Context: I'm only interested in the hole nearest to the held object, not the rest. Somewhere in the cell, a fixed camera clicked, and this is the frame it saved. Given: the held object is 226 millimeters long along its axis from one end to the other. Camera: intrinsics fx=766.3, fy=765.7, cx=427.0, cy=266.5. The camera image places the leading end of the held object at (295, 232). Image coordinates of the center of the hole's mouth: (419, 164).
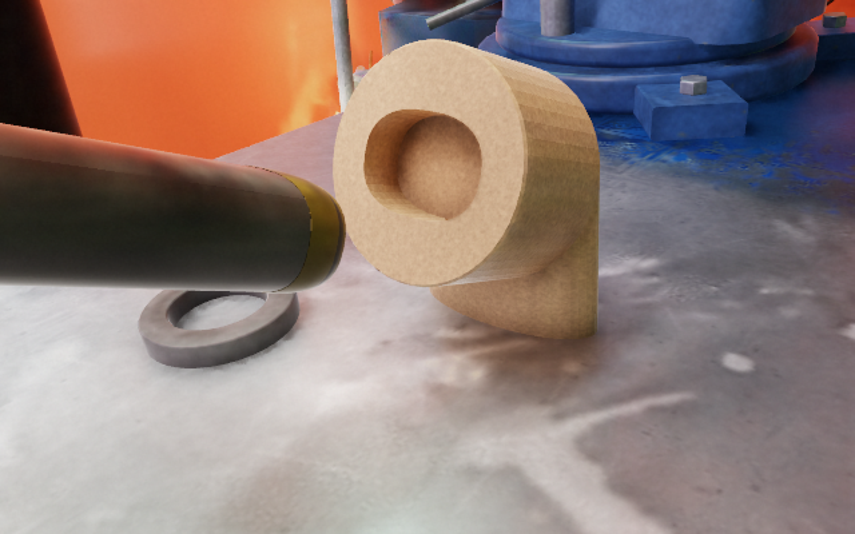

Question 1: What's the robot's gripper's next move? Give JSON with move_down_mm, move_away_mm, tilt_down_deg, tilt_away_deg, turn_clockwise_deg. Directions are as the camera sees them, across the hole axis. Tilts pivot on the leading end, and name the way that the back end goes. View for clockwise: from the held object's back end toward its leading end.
{"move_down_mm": -14.4, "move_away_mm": -4.3, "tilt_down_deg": 5, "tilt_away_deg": 2, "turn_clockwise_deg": 0}
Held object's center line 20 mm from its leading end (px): (207, 223)
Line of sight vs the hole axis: 39°
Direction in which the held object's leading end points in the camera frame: [0.58, 0.04, 0.81]
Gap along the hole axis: 31.0 mm
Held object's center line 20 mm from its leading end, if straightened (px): (205, 233)
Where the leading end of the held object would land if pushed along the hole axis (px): (401, 230)
